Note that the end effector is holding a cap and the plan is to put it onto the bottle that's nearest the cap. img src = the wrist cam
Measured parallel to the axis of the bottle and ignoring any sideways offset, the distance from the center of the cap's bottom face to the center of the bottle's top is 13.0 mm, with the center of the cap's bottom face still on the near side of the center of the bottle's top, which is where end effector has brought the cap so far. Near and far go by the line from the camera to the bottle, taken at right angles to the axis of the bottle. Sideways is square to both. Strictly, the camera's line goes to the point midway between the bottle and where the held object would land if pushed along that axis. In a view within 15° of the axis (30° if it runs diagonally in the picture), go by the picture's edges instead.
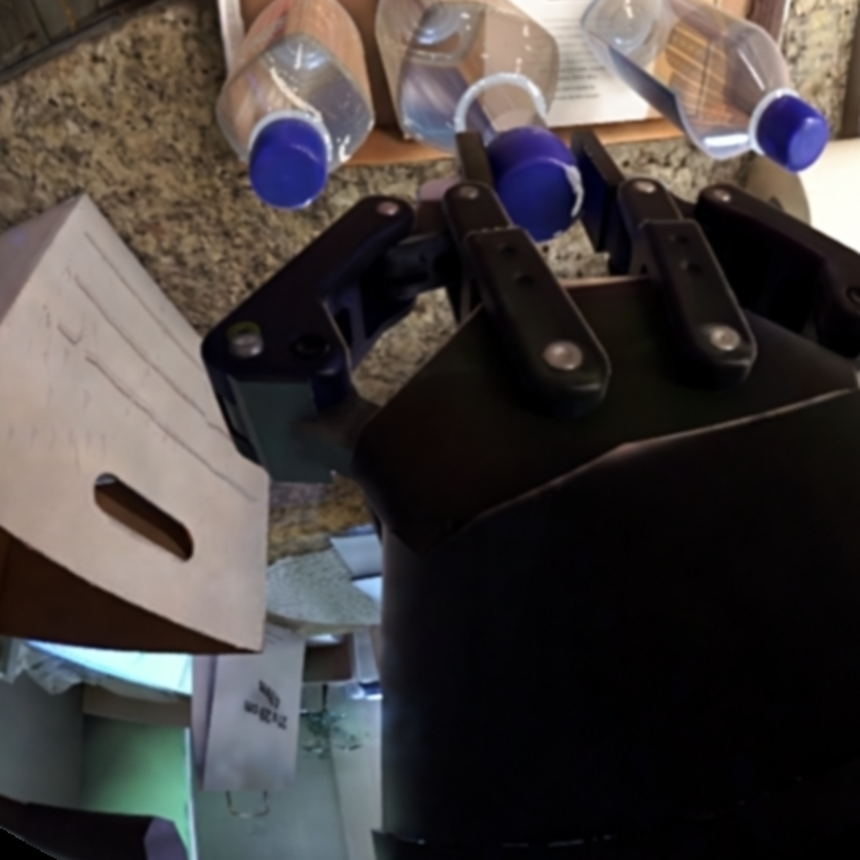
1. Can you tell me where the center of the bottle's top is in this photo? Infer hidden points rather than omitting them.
(516, 141)
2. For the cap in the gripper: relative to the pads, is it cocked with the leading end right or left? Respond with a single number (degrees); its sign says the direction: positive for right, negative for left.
-2
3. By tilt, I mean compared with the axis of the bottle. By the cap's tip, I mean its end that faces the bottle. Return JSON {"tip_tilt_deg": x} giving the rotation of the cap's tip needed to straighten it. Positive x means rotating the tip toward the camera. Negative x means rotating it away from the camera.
{"tip_tilt_deg": 8}
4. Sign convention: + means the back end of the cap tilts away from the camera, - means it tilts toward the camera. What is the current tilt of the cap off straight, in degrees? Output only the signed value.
-8
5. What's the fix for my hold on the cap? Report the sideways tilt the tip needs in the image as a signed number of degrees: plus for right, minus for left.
-3°
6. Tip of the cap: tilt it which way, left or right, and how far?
3° to the left
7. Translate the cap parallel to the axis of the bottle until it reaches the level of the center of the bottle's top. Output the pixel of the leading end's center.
(511, 149)
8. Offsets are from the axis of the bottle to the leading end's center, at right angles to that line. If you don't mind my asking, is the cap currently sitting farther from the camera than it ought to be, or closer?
farther
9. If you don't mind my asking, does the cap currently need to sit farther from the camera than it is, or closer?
closer
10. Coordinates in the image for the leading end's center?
(523, 169)
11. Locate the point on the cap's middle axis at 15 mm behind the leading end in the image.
(533, 192)
